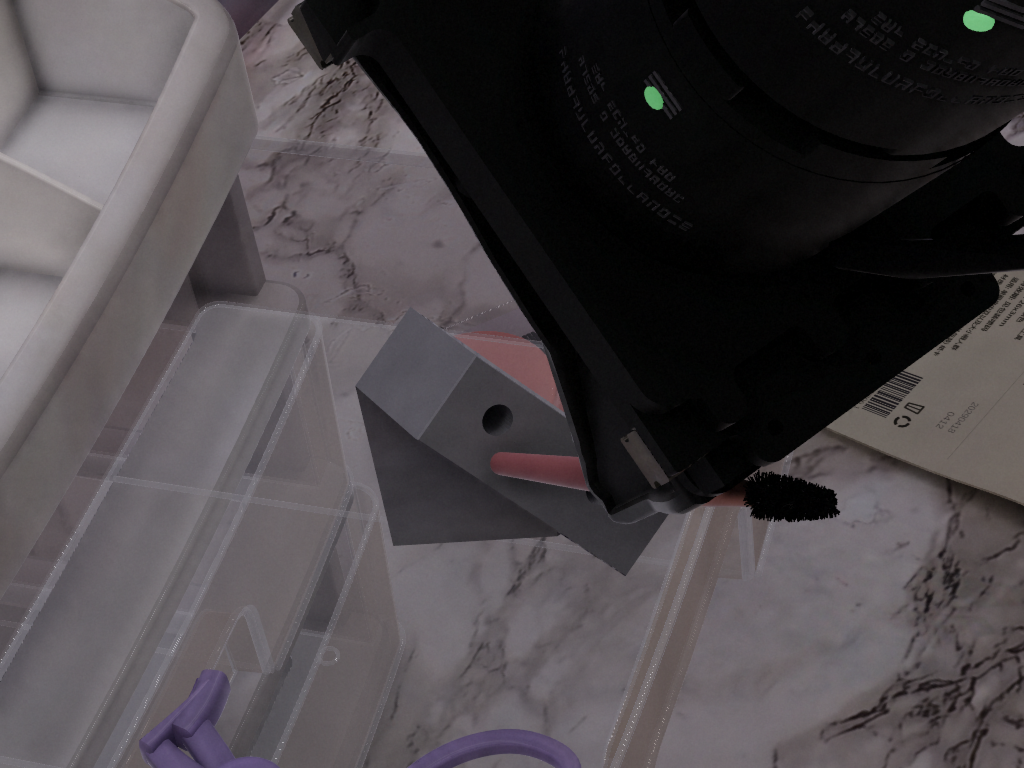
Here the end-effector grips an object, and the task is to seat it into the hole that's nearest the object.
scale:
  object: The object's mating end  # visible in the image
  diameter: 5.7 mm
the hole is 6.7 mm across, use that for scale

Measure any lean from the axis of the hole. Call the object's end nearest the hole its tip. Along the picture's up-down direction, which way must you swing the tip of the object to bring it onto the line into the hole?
Upward

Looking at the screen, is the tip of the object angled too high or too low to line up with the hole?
Too low

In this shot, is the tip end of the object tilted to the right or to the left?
It's tilted to the left.

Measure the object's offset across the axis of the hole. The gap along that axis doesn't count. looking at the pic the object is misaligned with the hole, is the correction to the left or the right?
to the right

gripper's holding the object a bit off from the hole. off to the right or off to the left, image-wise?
to the left

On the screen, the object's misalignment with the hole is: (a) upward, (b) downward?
(b) downward
